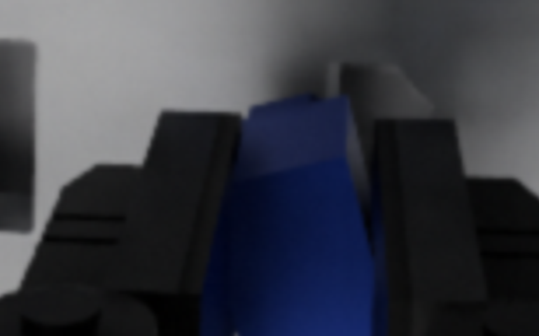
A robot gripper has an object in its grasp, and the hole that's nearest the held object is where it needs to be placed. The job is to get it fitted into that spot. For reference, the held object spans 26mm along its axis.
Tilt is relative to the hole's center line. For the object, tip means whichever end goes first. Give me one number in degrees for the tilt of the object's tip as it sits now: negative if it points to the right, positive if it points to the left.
+6°

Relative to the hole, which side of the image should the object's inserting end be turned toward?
Right

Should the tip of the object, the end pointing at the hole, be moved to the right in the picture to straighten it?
Yes

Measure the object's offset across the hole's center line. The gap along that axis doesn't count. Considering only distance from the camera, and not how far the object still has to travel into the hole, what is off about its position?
It is too far from the camera

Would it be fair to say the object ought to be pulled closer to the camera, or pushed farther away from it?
pulled

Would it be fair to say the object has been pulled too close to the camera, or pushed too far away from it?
pushed

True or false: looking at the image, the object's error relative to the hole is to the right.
False

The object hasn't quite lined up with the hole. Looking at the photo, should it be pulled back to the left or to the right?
It should be pulled back to the right.
